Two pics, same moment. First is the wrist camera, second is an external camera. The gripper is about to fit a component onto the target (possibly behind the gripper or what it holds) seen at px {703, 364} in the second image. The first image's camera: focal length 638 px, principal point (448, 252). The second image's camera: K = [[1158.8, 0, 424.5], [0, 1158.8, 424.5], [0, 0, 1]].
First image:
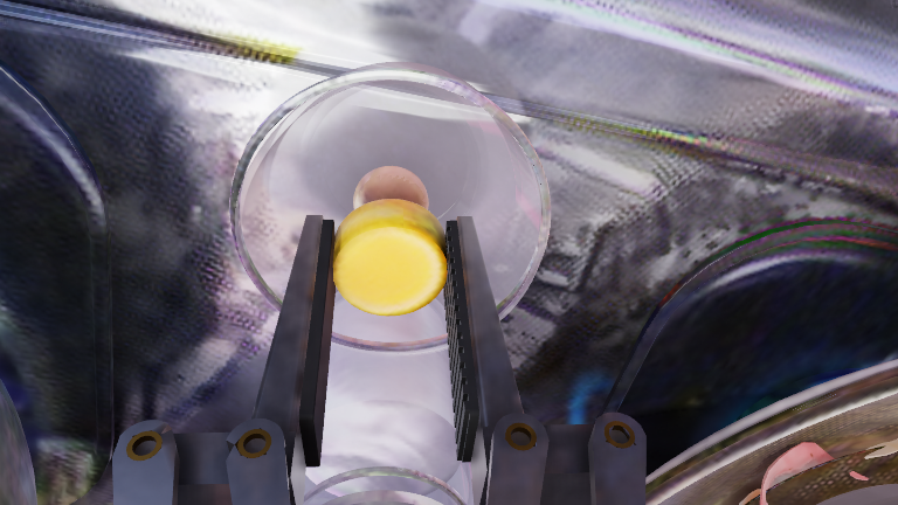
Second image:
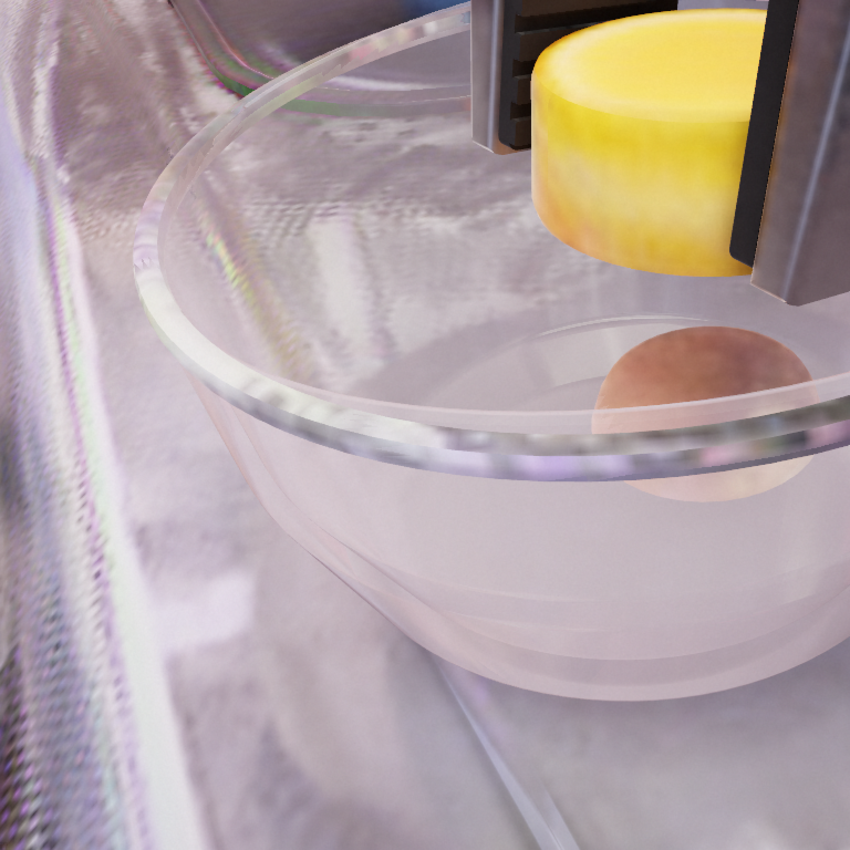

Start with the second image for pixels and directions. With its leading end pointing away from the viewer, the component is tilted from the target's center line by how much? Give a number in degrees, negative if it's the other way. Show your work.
If it were straight, the component would be seen about 61° from end-on
It's seen about 64° from end-on
Its tail end leans 64 - 61 = 3° away from the viewer, so its leading end points toward the viewer
=> -3
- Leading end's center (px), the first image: (390, 243)
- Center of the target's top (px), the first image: (391, 213)
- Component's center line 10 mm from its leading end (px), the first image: (389, 264)
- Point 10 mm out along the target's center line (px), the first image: (391, 228)
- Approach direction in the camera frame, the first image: [-0.06, -0.52, 0.85]
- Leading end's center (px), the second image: (700, 202)
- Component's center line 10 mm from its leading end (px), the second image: (706, 102)
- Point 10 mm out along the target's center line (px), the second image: (703, 284)
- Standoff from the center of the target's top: 19.4 mm
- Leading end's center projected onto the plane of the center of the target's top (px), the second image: (701, 365)
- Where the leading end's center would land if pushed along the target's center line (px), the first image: (391, 212)
